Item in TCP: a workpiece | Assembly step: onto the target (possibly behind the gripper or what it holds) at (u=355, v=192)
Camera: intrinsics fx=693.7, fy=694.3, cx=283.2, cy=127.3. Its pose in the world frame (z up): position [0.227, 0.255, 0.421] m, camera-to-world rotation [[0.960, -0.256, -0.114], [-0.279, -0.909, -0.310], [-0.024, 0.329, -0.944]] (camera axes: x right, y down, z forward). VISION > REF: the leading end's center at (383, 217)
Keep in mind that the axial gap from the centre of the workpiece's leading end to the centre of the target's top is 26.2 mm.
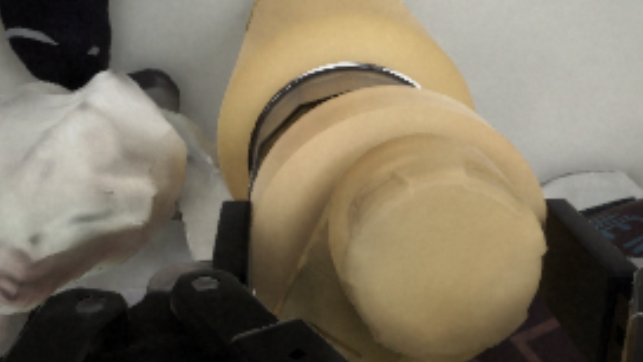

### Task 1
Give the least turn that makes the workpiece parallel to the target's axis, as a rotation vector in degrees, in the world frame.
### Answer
[1, -4, 0]
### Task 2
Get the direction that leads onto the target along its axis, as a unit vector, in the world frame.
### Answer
[0.00, 0.00, -1.00]
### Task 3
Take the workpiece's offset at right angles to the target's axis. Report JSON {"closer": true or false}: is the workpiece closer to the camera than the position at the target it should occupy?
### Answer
{"closer": true}
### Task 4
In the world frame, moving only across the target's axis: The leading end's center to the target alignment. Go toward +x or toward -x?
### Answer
-x
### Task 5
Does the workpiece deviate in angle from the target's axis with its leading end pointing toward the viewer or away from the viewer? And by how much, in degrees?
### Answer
1° away
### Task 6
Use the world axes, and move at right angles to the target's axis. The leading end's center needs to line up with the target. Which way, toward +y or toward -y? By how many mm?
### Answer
3.6 mm -y
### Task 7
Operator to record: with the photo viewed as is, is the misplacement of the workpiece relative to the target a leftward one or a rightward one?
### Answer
Rightward
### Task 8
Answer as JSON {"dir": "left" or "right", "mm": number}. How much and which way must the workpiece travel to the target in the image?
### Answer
{"dir": "left", "mm": 6.0}
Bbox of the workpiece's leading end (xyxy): [249, 85, 517, 334]
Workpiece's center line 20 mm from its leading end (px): (399, 253)
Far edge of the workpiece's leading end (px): (407, 331)
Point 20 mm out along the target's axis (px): (361, 224)
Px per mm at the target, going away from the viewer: 3.1
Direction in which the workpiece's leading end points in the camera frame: [-0.05, -0.29, 0.95]
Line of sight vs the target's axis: 25°
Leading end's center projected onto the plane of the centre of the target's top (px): (373, 176)
